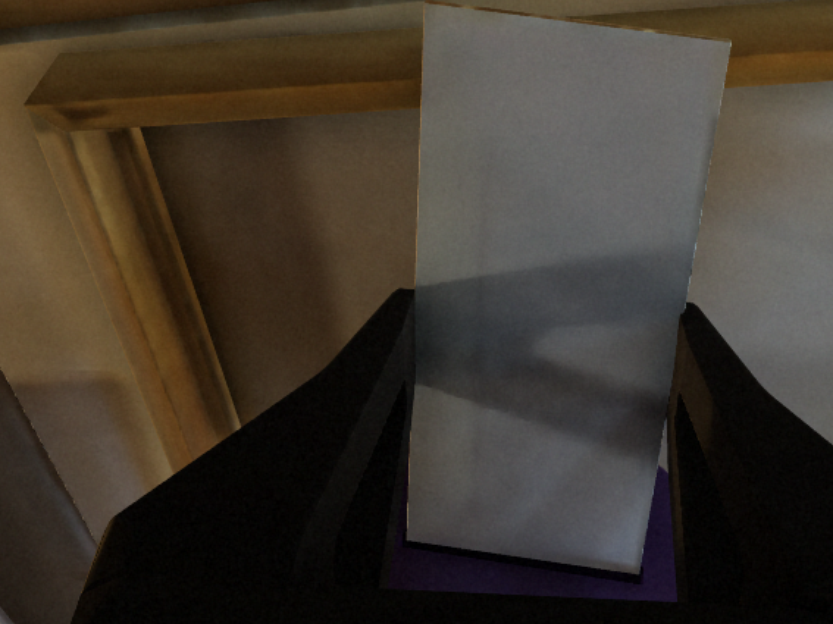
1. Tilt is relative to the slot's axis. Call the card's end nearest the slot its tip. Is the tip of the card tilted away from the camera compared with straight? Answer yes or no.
no
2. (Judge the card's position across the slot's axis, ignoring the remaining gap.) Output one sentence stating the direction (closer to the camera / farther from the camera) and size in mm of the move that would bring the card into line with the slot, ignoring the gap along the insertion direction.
Move it 2 mm farther from the camera.
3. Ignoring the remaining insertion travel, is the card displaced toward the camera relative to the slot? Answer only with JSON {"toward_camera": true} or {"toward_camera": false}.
{"toward_camera": true}
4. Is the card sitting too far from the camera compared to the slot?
No
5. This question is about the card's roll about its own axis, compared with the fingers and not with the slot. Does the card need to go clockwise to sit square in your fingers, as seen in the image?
No
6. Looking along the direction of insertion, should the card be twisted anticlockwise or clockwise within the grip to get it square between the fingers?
anticlockwise
